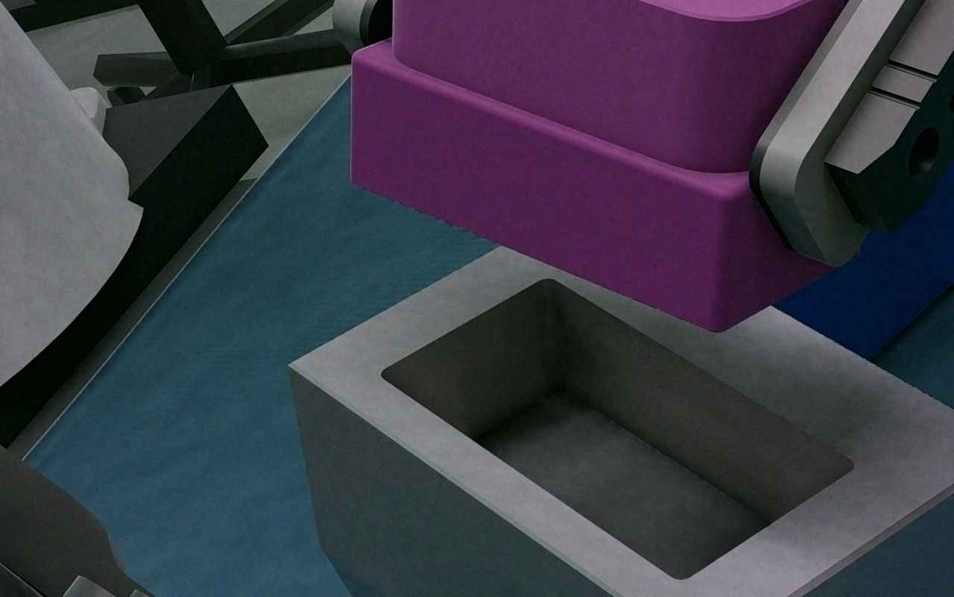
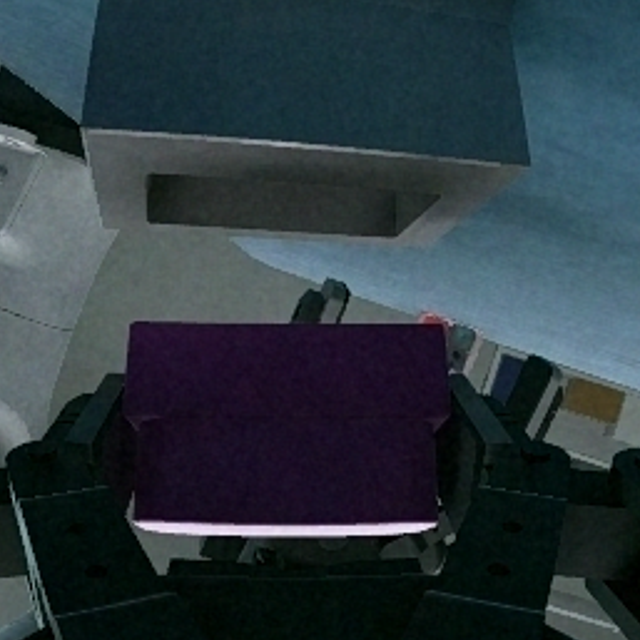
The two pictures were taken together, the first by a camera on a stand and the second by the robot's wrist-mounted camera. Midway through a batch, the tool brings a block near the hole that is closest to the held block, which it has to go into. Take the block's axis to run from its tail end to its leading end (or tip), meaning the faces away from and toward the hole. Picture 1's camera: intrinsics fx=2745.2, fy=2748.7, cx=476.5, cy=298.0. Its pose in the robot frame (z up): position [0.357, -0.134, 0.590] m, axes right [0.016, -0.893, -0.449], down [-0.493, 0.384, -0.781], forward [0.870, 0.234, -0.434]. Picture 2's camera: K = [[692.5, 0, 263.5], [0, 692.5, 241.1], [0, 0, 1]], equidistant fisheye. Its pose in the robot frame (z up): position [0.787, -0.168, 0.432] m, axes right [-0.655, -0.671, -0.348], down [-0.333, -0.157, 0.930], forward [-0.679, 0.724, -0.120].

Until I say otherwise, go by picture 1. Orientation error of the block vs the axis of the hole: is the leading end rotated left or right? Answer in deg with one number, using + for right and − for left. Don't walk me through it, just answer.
-8
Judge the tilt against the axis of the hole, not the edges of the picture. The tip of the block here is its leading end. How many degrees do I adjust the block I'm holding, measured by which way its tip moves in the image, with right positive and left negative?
8°
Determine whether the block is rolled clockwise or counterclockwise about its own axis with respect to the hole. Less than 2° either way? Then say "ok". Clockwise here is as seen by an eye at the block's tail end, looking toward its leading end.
Counterclockwise
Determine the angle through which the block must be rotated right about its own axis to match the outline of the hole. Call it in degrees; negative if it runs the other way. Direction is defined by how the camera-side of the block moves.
-10
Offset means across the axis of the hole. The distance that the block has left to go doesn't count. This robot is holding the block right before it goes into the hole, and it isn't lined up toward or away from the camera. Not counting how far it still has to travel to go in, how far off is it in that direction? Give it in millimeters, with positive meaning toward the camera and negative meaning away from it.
-1.2 mm
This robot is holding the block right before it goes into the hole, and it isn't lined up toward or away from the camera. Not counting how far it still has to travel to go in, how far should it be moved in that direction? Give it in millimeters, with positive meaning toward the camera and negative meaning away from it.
+1.2 mm
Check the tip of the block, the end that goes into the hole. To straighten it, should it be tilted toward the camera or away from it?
Away from it
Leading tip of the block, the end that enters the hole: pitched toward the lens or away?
Toward the lens
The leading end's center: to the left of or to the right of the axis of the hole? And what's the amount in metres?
0.0012 m right
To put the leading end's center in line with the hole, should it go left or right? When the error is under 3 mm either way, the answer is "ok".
ok
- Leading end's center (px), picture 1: [599, 218]
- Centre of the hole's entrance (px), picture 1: [609, 417]
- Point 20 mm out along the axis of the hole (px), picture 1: [598, 300]
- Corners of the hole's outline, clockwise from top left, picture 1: [375, 373], [548, 275], [860, 465], [680, 583]
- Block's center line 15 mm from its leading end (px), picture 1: [605, 113]
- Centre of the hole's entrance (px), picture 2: [286, 209]
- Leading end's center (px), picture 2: [286, 349]
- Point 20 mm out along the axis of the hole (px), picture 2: [286, 294]
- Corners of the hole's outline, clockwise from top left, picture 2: [145, 172], [444, 194], [395, 238], [146, 223]
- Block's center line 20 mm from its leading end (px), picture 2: [286, 440]
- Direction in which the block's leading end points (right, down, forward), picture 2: [0.01, -0.88, 0.48]
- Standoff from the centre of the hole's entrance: 0.0324 m
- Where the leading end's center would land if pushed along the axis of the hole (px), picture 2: [286, 206]
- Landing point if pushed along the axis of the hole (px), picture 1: [617, 411]
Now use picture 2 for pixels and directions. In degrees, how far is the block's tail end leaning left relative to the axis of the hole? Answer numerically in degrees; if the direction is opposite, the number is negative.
0
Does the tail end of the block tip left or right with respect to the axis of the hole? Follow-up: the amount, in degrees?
0°
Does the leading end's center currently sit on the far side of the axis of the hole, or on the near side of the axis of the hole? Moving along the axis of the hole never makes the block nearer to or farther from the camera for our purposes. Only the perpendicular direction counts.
Near side
